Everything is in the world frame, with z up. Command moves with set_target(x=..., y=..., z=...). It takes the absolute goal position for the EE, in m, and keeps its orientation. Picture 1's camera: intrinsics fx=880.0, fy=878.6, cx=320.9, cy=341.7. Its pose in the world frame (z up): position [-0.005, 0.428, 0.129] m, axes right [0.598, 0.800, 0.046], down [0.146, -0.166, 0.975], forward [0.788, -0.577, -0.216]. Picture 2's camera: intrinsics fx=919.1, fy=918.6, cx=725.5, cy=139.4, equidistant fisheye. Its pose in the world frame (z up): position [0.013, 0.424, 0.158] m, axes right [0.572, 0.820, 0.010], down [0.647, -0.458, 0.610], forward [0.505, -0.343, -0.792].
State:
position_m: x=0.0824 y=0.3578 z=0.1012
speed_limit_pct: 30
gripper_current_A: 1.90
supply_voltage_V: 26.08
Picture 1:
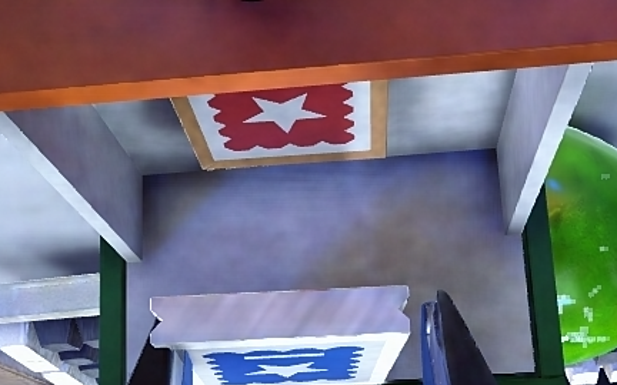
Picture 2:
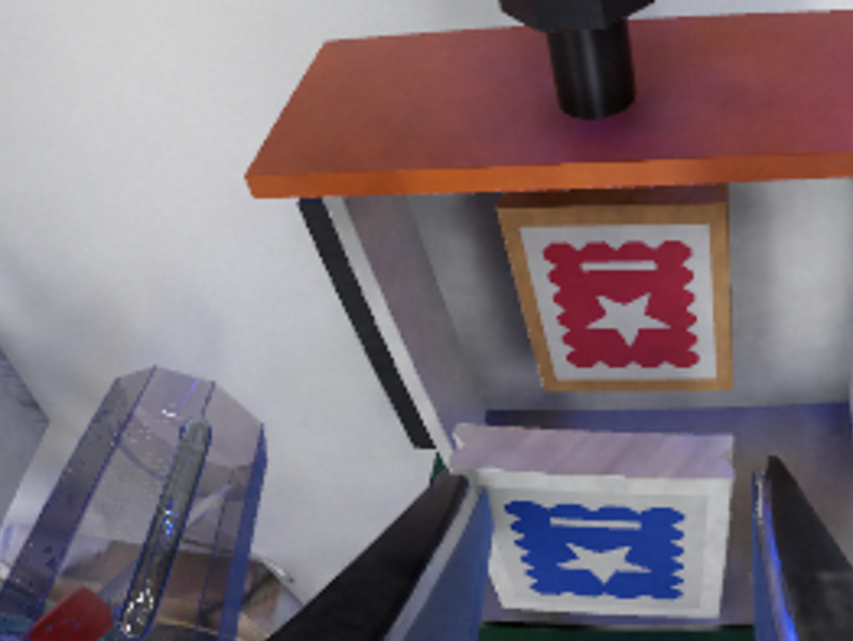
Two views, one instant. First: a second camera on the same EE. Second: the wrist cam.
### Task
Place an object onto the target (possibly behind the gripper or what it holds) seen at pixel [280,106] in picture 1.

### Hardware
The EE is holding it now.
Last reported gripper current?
1.90 A
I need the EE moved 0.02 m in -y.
set_target(x=0.0824, y=0.3378, z=0.1012)
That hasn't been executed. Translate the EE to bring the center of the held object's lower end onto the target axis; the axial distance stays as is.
set_target(x=0.0791, y=0.3613, z=0.1012)
